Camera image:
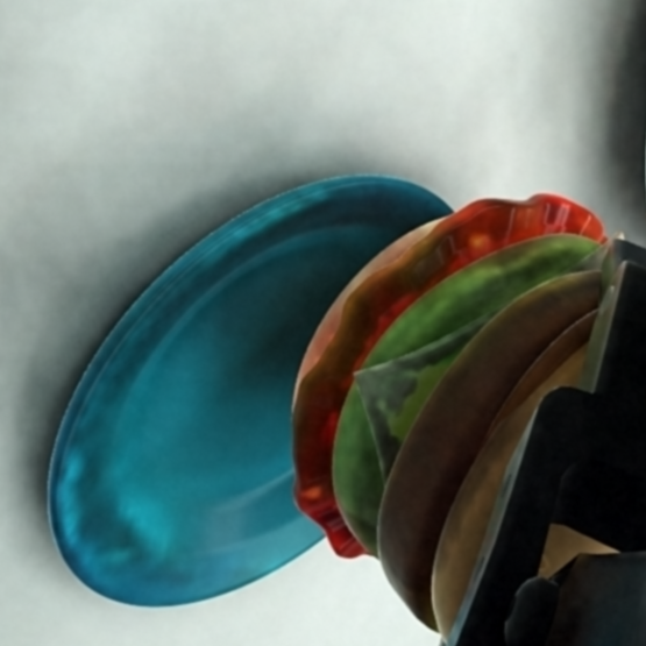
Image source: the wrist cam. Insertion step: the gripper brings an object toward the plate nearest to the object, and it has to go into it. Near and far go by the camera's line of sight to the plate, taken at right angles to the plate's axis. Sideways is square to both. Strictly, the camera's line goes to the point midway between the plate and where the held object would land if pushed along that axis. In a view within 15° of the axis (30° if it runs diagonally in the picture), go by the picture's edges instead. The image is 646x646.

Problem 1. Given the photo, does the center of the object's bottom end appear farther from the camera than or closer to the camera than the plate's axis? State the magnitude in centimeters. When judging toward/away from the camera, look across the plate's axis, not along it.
0.56 cm farther
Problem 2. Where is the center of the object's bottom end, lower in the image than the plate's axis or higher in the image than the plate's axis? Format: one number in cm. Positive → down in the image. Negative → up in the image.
-2.43
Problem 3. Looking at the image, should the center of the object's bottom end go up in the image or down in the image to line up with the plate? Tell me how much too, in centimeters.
2.43 cm down
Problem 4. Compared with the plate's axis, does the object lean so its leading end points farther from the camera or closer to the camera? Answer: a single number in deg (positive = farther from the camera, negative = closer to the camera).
7
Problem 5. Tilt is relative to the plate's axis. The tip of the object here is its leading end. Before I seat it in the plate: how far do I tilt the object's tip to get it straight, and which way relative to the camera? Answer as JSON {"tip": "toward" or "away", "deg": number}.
{"tip": "toward", "deg": 7}
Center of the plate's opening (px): (301, 402)
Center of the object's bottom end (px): (424, 350)
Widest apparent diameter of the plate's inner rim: 485 px
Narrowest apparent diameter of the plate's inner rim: 270 px
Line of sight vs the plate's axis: 55°
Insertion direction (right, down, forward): [-0.64, -0.43, 0.64]
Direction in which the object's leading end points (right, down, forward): [-0.58, -0.38, 0.72]
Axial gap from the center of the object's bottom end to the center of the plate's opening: 1.01 cm
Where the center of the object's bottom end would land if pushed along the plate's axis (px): (393, 323)
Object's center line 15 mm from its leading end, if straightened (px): (476, 393)
